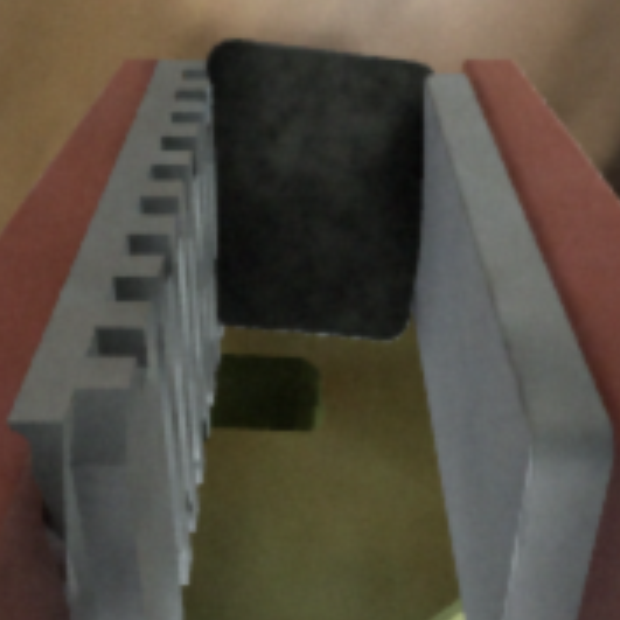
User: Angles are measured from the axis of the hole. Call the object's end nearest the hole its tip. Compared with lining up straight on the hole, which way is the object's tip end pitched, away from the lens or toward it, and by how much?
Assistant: Toward the lens, 19°
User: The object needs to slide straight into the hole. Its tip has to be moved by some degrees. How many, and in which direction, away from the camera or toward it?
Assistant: 19 degrees, away from the camera.
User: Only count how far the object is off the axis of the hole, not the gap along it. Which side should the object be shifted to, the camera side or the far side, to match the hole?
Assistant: The far side, 6.8 mm.
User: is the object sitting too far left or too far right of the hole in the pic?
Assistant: too far right
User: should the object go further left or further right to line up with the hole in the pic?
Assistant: further left
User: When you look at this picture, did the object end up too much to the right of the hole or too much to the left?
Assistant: right
